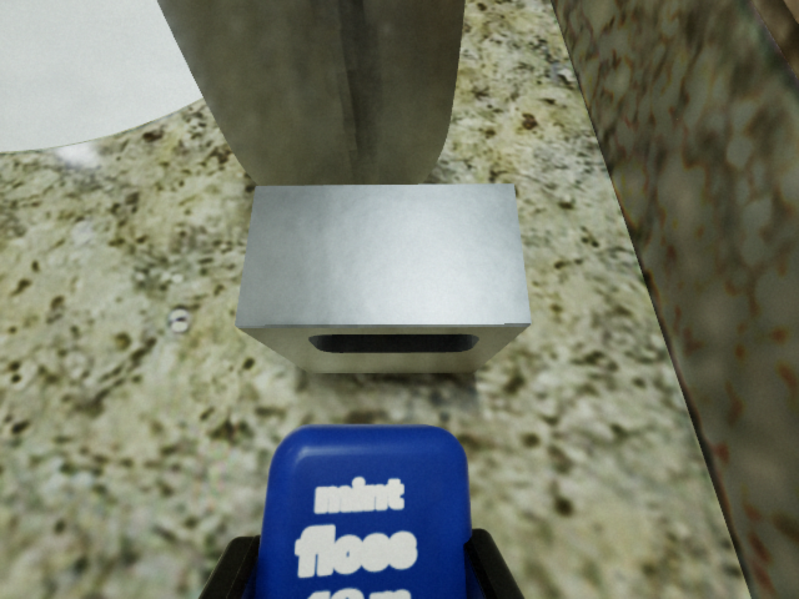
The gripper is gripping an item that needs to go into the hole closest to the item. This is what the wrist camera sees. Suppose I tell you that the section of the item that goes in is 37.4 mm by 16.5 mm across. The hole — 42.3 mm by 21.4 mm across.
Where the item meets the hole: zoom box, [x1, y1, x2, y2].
[70, 139, 530, 599]
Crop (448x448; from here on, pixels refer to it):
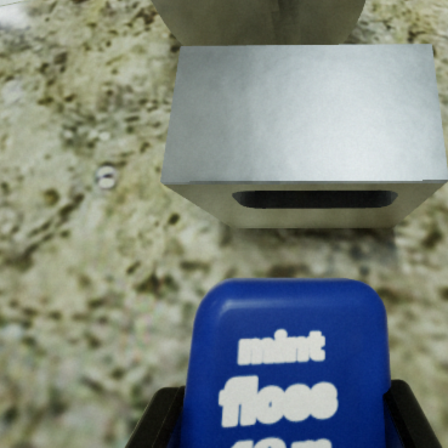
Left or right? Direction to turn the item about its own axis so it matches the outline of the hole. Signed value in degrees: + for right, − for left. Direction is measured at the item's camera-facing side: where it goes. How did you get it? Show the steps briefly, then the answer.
Across its leading end, its midline runs from [213, 278] to [365, 278]
Matched to the hole, that would run from [216, 277] to [369, 279]
So it's rolled about 14° right
Final answer: -14
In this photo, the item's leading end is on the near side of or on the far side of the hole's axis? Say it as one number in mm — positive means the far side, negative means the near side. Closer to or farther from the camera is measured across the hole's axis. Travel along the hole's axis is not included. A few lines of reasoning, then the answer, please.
Leading end at [293, 278], hole at [315, 200]
Gap along the axis ≈ 20.2 mm
Pushed straight in, it lands at [295, 182]
Its miss has a component of 17.7 px to the near side
Scale that way ≈ 0.99 px/mm
Offset = 17.7 / 0.99 = 17.9 mm
Final answer: -17.9
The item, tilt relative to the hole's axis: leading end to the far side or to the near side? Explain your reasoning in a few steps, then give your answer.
Leading end at [293, 278]
20 mm back along its center line: [289, 390]
If it were straight, that would be at [290, 393]
The difference has a component of 2.3 px to the far side
At about 1.5 px/mm, that's 2.3 / 1.5 = 1.5 mm
Its tail end leans asin(1.5 / 20) = 4° that way, so its leading end points to the near side
Final answer: Near side
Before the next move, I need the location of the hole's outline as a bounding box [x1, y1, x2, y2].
[232, 190, 398, 208]
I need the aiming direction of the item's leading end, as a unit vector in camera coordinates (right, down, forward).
[0.01, -0.97, 0.26]
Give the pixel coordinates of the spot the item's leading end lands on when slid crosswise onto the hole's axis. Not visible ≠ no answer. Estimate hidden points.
[315, 280]
